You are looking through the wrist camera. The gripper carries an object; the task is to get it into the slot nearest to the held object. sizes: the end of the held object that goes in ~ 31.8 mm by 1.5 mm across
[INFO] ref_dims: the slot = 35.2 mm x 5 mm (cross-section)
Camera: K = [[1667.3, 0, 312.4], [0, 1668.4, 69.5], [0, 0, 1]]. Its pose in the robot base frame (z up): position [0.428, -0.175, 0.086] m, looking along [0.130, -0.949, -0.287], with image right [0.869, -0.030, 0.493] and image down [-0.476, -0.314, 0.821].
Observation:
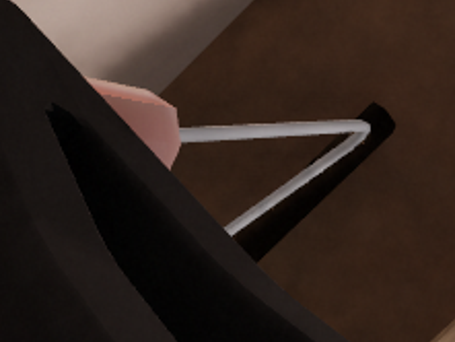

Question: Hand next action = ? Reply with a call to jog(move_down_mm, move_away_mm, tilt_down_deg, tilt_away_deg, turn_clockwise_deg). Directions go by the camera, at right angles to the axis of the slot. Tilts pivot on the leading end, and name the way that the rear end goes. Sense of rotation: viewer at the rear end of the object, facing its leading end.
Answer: jog(1.0, -0.7, -1, -1, -9)

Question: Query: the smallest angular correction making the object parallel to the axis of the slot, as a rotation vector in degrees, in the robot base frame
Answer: [0, 0, -1]

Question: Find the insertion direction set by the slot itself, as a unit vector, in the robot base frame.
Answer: [0.36, -0.93, 0.00]

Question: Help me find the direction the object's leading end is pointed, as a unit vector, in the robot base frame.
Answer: [0.38, -0.92, 0.00]
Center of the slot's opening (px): (293, 203)
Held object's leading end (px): (283, 194)
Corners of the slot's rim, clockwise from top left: (190, 277), (376, 98), (400, 125), (212, 305)
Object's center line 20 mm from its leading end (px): (220, 188)
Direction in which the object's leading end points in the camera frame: [0.36, 0.11, 0.93]
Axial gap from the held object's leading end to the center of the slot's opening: 2 mm
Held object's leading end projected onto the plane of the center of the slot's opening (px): (289, 195)
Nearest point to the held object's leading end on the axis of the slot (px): (286, 202)
